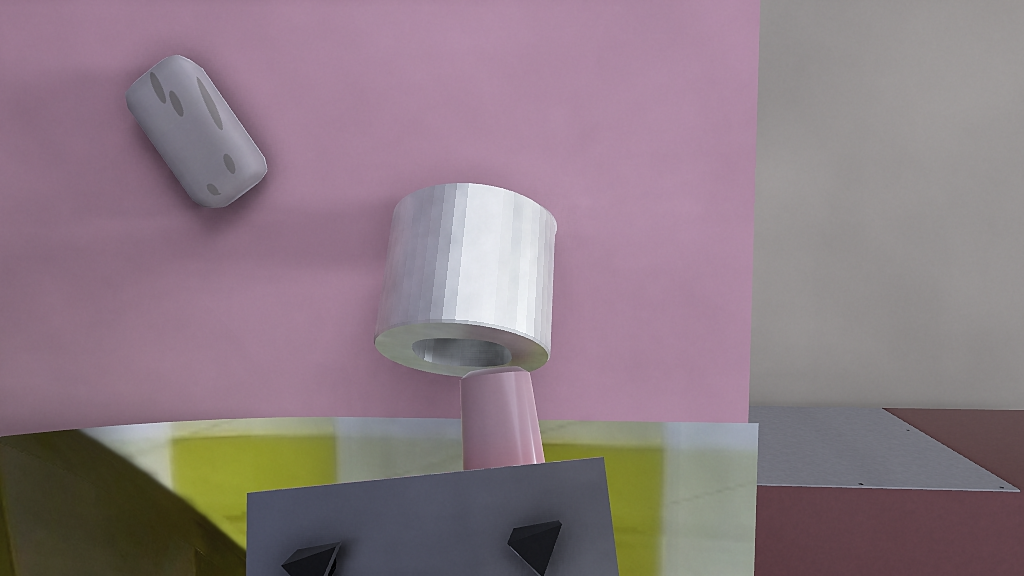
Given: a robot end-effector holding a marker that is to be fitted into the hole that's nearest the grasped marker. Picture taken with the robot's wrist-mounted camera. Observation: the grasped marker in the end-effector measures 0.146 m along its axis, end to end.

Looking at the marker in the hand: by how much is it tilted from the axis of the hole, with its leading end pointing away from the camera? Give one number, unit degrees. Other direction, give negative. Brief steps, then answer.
Leading end at (494, 370)
10 mm back along its center line: (498, 414)
If it were straight, that would be at (491, 414)
The difference has a component of 1.5 px away from the camera
At about 1.0 px/mm, that's 1.5 / 1.0 = 1.5 mm
Its back end leans asin(1.5 / 10) = 9° that way, so its leading end points toward the camera
=> -9
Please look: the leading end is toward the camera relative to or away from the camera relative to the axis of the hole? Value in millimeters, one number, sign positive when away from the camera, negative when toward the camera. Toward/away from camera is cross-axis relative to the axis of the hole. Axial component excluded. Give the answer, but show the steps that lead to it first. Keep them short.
Leading end at (494, 370), hole at (462, 353)
Gap along the axis ≈ 2.8 mm
Pushed straight in, it lands at (495, 358)
Its miss has a component of 2.8 px away from the camera
Scale that way ≈ 1.32 px/mm
Offset = 2.8 / 1.32 = 2.1 mm
=> 2.1
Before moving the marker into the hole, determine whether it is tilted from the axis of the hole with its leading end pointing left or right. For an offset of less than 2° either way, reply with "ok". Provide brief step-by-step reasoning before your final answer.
Leading end at (494, 370)
10 mm back along its center line: (498, 414)
If it were straight, that would be at (491, 414)
The difference has a component of 8.1 px right
At about 4.47 px/mm, that's 8.1 / 4.47 = 1.8 mm
Its back end leans asin(1.8 / 10) = 10° that way, so its leading end points left
=> left
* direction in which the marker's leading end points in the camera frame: [-0.11, -0.96, 0.24]
